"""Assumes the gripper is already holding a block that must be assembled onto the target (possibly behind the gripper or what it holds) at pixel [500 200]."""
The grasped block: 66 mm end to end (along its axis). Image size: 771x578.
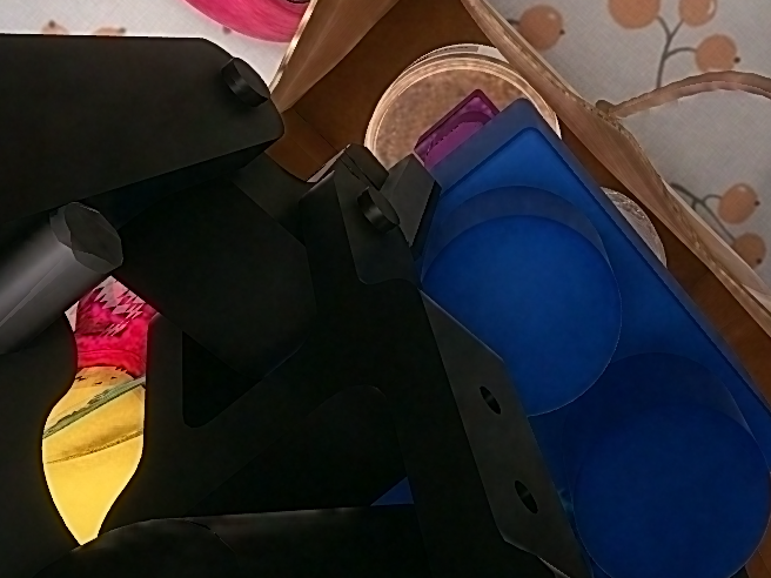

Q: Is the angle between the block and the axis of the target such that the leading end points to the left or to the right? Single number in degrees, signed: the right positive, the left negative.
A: -1
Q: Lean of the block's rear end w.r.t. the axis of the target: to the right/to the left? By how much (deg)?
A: Right, 1°
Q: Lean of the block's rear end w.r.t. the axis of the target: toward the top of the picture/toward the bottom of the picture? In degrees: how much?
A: Up, 2°
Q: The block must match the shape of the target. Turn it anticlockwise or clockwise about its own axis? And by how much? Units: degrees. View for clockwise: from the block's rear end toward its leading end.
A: Anticlockwise, 1°
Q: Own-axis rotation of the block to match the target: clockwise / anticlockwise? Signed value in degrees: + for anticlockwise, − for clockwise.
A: +1
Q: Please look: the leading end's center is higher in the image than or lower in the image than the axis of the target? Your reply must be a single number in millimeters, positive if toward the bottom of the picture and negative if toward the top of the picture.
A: -15
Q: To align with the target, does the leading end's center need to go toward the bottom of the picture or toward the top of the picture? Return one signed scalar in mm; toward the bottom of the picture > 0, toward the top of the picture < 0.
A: +15
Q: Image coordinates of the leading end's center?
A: [497, 337]
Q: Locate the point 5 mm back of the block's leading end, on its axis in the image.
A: [497, 347]
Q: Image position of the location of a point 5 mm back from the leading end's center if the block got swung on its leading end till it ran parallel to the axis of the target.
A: [497, 348]
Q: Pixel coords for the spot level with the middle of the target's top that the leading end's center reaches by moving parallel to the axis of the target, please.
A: [501, 156]
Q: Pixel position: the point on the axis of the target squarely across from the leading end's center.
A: [495, 418]
